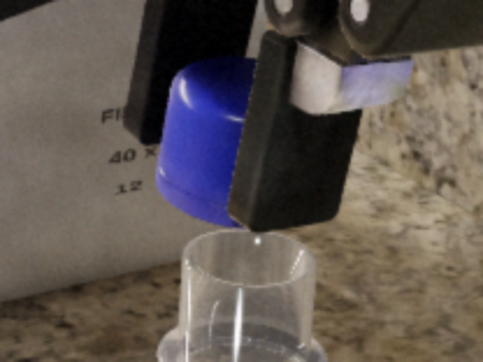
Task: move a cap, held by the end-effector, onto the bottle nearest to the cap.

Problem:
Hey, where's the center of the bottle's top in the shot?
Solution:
[250, 258]
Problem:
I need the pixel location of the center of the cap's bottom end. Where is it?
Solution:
[235, 191]
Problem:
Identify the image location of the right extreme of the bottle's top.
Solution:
[318, 263]
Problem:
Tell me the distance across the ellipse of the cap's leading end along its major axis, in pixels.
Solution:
161 px
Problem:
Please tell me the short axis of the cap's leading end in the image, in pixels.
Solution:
73 px
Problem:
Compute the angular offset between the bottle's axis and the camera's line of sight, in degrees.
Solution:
64 degrees
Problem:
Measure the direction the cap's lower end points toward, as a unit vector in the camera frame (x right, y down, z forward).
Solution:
[-0.17, 0.86, 0.47]
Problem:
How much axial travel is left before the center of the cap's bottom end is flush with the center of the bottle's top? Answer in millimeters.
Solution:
9 mm
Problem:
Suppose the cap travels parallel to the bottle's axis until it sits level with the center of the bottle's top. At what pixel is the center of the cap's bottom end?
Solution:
[232, 234]
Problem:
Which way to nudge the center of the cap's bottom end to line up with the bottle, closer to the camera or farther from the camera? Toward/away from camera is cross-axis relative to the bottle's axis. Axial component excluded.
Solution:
Closer
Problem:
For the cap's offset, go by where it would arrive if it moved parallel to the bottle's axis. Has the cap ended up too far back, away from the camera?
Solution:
Yes
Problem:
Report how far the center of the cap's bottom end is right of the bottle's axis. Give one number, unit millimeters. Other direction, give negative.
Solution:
-4
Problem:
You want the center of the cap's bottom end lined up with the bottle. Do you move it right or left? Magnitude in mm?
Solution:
Right, 4 mm
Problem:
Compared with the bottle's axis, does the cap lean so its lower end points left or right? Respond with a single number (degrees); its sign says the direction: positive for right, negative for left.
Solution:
-5
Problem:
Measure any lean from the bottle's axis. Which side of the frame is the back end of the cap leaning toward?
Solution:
Right
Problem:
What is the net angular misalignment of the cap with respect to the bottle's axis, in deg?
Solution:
6 degrees
